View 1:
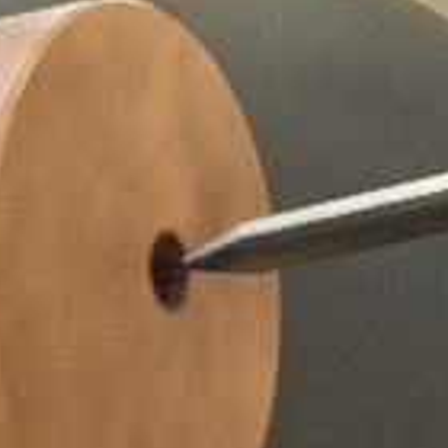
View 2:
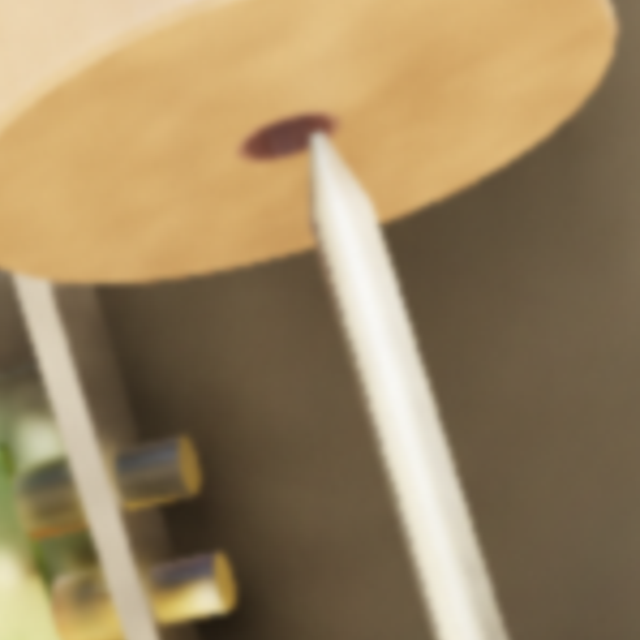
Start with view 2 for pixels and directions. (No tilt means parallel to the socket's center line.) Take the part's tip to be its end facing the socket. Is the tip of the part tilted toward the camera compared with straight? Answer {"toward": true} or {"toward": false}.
{"toward": false}
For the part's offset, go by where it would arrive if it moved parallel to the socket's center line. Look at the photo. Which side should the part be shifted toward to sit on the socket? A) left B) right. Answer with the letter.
A
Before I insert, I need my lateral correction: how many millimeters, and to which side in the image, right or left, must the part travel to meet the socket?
1.7 mm, left
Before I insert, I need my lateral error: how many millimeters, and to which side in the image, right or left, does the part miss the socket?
1.7 mm, right
